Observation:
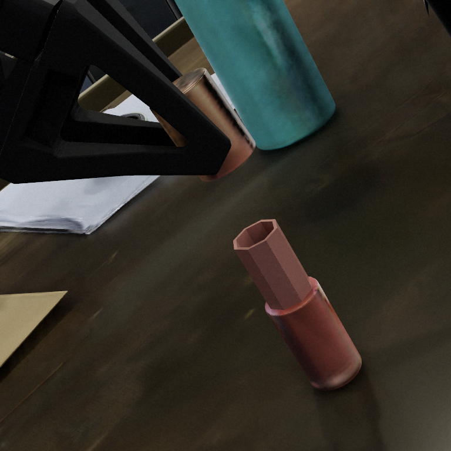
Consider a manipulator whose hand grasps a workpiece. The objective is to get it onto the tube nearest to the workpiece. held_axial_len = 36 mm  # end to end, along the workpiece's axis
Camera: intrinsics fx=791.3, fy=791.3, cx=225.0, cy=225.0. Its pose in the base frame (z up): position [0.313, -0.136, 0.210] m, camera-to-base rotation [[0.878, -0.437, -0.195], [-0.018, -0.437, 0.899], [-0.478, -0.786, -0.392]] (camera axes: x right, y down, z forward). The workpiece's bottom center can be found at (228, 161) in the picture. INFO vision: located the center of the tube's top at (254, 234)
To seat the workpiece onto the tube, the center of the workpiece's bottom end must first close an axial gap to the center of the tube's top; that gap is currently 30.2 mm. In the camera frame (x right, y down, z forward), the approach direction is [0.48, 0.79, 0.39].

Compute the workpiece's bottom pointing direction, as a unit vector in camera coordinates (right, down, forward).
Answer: [0.55, 0.75, 0.38]

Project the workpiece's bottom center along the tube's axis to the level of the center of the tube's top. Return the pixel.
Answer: (263, 222)

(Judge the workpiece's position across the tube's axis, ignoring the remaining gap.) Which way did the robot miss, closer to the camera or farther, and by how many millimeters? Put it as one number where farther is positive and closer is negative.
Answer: +6 mm

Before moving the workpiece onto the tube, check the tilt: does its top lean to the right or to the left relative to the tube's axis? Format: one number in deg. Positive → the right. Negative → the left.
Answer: -4

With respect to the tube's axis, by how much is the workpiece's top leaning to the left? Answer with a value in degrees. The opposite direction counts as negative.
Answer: +4

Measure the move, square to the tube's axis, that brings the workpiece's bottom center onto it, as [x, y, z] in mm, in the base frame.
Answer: [-4.5, -6.7, 0.0]

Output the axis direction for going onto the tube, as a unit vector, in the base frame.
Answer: [0.00, 0.00, -1.00]

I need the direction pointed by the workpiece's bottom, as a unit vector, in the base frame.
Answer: [0.08, 0.00, -1.00]

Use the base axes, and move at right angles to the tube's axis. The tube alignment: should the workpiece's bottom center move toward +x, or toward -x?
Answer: -x
